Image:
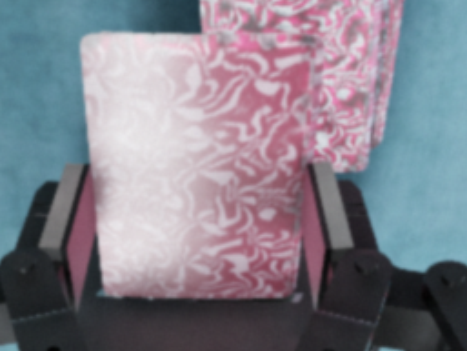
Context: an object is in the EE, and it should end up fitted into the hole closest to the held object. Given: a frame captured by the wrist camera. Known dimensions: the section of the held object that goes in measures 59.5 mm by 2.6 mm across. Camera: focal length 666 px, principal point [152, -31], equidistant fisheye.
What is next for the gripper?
Move the object 3.5 mm away from the camera. Then slide it straight in.
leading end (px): [200, 298]
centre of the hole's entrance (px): [200, 297]
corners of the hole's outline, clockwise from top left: [106, 288], [294, 293], [295, 301], [104, 296]
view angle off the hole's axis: 42°
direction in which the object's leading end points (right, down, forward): [0.02, 0.95, 0.31]
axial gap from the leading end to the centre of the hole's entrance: 3.3 mm
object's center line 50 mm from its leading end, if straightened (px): [203, 173]
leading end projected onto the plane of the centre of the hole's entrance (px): [199, 305]
